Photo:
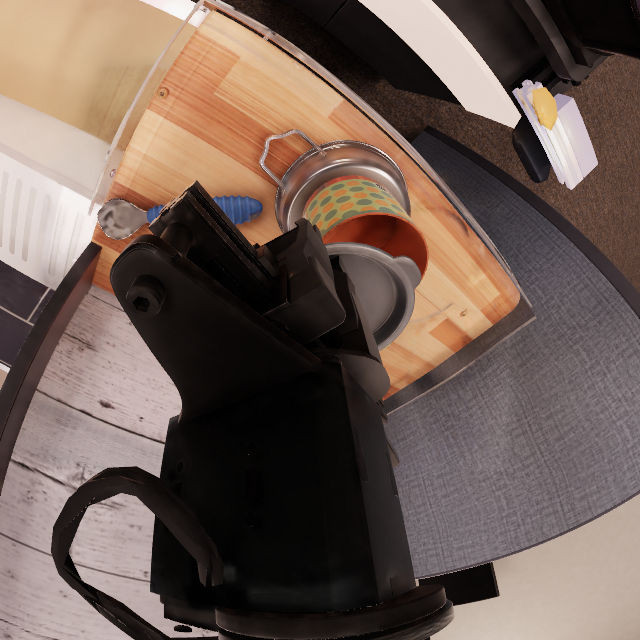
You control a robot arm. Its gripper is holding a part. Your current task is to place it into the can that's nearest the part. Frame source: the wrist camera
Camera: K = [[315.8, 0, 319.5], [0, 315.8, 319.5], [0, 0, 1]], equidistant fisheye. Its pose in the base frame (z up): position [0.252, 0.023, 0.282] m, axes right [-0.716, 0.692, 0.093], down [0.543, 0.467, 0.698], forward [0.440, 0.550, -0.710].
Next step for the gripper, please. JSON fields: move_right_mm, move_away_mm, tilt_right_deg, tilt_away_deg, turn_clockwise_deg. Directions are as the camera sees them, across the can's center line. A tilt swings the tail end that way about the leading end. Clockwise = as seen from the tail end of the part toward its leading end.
{"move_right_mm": 20.4, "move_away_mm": 9.9, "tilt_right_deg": -1, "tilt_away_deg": 1, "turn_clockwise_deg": 0}

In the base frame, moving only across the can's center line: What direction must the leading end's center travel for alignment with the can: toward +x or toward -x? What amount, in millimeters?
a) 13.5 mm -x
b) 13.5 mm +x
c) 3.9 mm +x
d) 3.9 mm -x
a

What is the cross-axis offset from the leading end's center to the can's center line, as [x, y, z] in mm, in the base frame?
[-13.5, 18.1, 0.0]

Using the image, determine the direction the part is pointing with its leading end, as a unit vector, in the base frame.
[0.02, 0.01, -1.00]

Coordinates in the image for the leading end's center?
[335, 304]

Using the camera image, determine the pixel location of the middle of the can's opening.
[371, 268]

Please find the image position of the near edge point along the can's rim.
[358, 216]

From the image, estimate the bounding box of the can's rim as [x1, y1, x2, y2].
[311, 214, 426, 311]

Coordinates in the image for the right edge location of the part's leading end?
[396, 286]

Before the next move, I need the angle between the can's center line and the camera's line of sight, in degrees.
38

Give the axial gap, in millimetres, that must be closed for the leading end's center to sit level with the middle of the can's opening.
30.0 mm

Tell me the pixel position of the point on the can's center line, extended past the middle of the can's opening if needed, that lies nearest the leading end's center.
[385, 307]

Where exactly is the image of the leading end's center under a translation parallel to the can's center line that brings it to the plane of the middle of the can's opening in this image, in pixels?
[327, 264]
